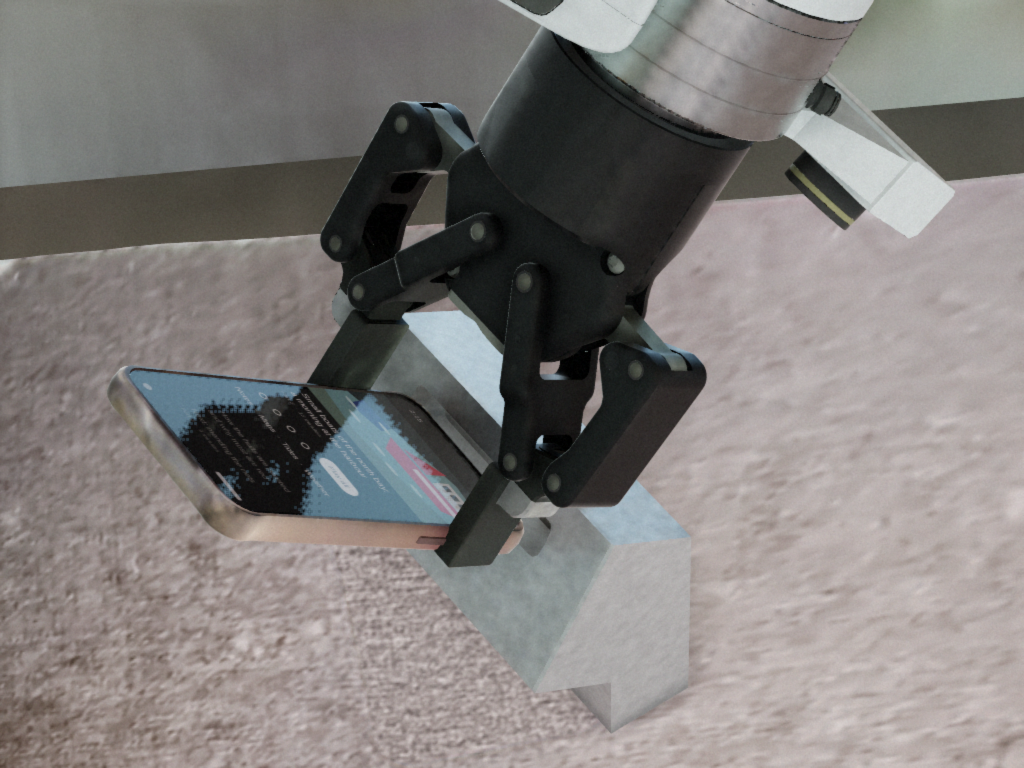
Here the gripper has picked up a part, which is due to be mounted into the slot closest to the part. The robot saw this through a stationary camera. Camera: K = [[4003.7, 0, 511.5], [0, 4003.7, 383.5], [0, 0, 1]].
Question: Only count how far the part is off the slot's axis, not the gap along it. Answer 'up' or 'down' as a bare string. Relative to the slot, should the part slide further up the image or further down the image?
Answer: up
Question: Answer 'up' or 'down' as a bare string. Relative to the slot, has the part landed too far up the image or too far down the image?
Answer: down
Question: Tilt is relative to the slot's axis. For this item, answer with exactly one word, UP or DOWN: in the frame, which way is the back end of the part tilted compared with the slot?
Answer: UP
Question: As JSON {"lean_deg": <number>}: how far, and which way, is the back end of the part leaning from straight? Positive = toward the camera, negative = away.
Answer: {"lean_deg": 7}
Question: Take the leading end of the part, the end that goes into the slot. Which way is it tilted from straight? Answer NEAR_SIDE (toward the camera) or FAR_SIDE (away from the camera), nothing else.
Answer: FAR_SIDE
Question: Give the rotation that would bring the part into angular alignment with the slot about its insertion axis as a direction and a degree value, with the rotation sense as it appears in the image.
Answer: anticlockwise 3 deg
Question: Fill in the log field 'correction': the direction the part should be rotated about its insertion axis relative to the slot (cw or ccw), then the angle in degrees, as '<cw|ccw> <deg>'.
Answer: ccw 3
